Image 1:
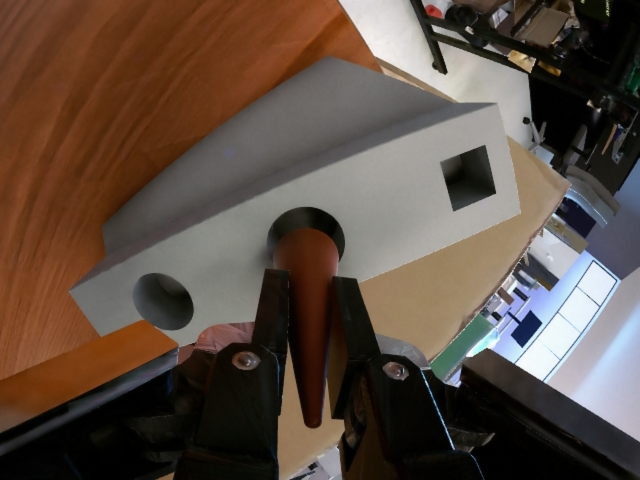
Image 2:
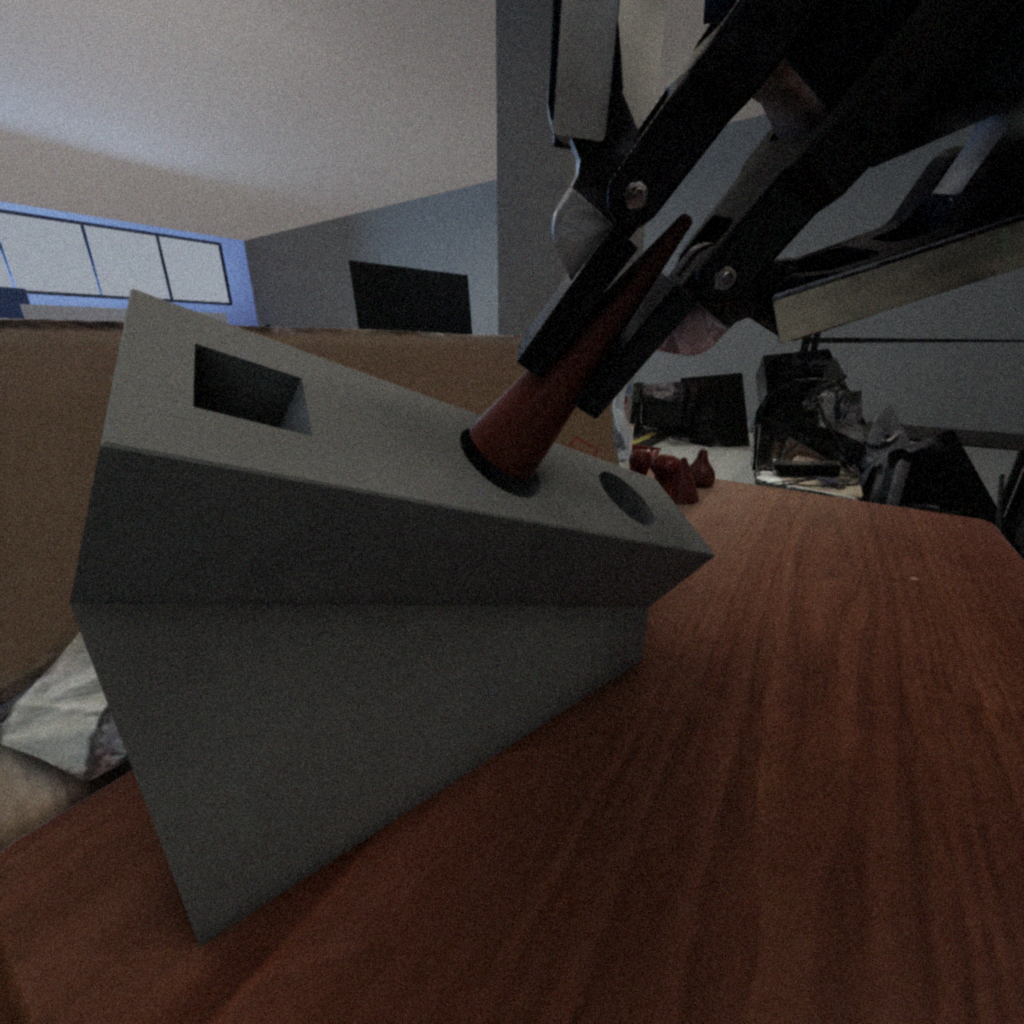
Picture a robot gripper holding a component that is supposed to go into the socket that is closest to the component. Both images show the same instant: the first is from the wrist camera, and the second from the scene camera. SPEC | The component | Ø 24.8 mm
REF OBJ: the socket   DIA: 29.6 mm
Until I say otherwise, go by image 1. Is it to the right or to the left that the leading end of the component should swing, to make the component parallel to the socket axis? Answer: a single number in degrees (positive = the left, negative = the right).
0.0

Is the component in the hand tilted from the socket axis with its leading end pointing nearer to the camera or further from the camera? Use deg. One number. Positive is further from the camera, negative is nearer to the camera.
+0.9

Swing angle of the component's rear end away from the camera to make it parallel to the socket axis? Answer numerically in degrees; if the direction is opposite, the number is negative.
+0.9

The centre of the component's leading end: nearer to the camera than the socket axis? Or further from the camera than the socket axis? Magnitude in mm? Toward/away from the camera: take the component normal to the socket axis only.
5.3 mm further

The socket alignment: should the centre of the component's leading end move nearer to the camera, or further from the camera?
nearer

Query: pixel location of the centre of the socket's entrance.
(305, 244)

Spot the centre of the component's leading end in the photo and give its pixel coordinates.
(306, 258)

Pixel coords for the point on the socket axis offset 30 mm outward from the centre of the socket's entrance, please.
(307, 284)

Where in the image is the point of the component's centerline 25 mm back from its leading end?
(307, 291)

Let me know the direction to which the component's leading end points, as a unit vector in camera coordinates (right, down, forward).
[-0.05, -0.35, 0.93]

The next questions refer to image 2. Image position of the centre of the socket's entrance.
(501, 461)

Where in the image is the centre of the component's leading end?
(503, 450)

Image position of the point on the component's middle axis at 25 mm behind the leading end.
(552, 387)

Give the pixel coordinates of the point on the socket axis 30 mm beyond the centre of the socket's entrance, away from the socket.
(563, 384)

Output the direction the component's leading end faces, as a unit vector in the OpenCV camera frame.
[-0.58, 0.65, 0.50]

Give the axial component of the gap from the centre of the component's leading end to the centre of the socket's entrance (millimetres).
1.1

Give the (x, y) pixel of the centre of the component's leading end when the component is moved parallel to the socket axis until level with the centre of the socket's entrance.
(501, 452)

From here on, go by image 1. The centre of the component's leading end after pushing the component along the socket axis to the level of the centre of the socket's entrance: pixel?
(306, 257)

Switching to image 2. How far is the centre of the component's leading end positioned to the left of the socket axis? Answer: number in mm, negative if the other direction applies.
+1.9

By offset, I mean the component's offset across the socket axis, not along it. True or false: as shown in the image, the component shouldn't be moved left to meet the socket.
True
